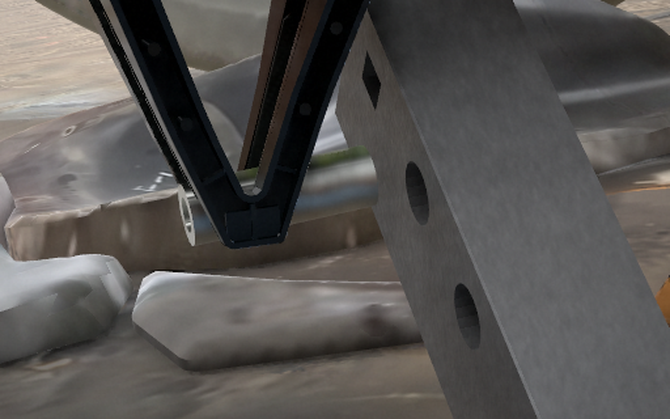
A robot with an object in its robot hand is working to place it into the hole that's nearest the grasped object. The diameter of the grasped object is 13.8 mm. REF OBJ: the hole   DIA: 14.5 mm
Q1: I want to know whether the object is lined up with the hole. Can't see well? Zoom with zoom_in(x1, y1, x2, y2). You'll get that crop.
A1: zoom_in(140, 0, 490, 350)
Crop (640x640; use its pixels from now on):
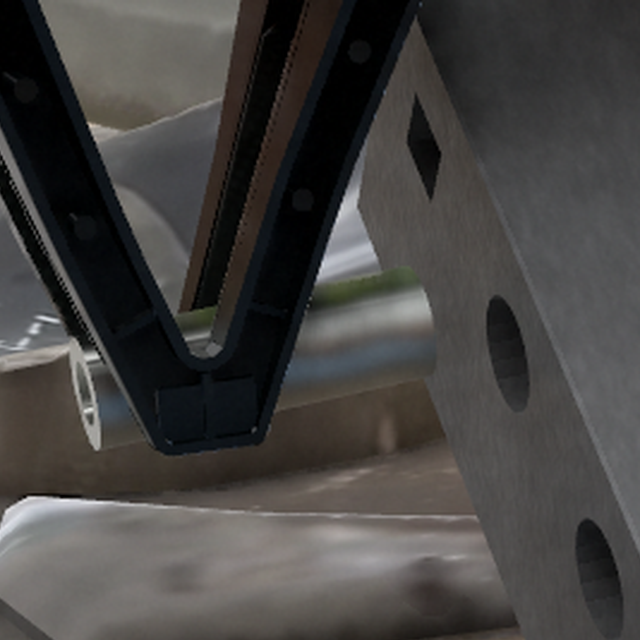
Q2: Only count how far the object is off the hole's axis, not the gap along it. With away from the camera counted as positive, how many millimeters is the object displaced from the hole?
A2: 7 mm
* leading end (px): [417, 321]
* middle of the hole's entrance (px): [507, 354]
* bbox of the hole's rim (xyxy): [486, 295, 529, 413]
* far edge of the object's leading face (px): [402, 324]
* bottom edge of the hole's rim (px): [519, 413]
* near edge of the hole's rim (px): [525, 351]
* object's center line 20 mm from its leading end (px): [261, 355]
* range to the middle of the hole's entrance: 36.4 cm
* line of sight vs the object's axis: 74 degrees
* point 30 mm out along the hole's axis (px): [270, 404]
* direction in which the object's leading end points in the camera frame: [0.95, -0.21, 0.24]
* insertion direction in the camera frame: [0.95, -0.20, 0.25]
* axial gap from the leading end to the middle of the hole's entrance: 0.8 cm
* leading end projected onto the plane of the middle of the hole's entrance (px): [479, 308]
